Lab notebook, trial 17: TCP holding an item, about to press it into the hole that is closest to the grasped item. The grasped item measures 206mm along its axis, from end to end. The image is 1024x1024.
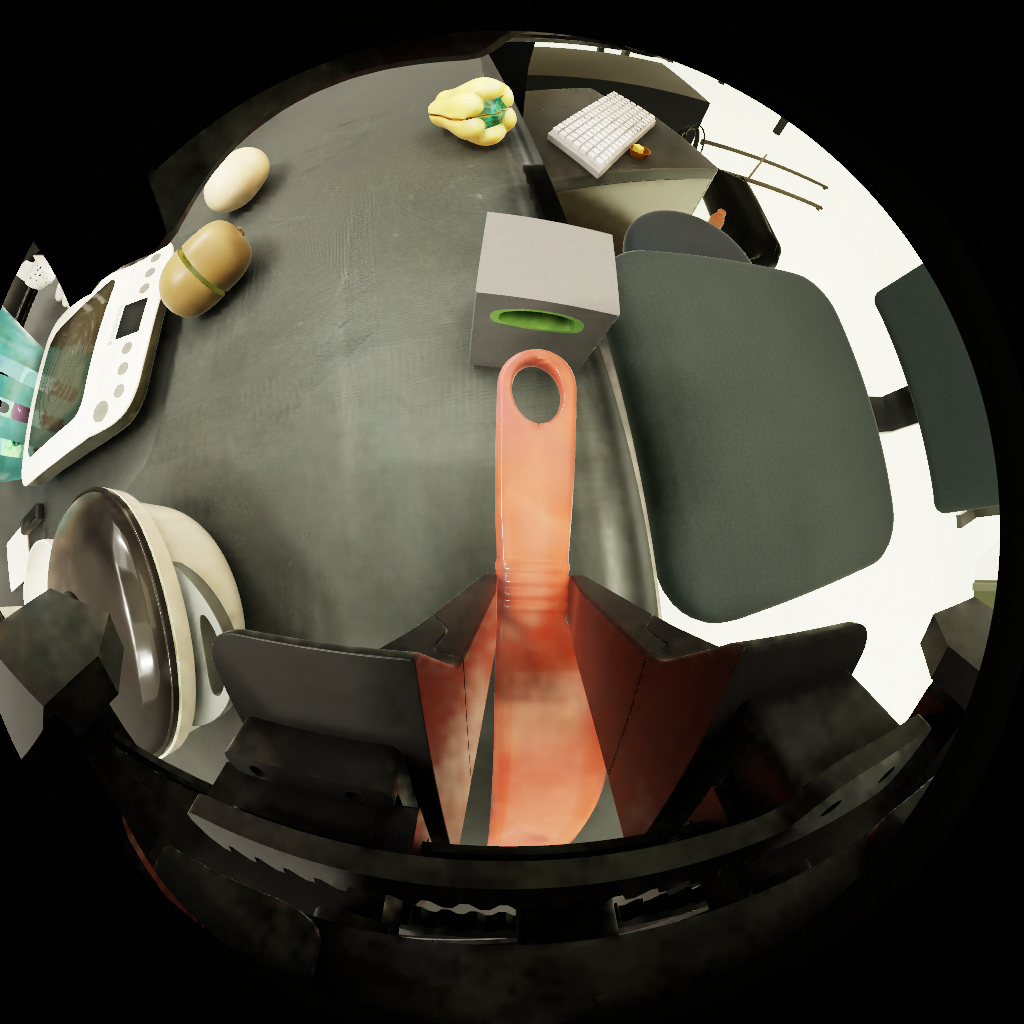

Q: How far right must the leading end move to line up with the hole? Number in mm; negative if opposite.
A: 0
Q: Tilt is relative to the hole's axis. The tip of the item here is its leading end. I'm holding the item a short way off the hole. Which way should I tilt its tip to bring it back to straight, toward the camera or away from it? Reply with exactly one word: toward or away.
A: away
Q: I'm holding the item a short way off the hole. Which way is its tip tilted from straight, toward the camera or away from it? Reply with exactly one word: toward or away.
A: toward
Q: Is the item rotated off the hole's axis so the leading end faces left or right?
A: Left
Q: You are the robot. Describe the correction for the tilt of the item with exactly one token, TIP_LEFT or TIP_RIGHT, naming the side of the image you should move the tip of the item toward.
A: TIP_RIGHT
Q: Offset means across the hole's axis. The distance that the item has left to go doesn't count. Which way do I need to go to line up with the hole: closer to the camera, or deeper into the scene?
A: Deeper into the scene.
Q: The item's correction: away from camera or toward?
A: Away from the camera.
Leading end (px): (537, 351)
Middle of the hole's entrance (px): (537, 320)
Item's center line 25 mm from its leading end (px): (538, 428)
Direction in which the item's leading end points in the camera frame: [0.00, -1.00, 0.01]
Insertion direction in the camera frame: [0.06, -0.99, 0.09]
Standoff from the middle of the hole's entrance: 15 mm
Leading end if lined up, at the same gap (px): (536, 357)
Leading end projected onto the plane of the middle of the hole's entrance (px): (538, 314)
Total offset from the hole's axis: 4 mm
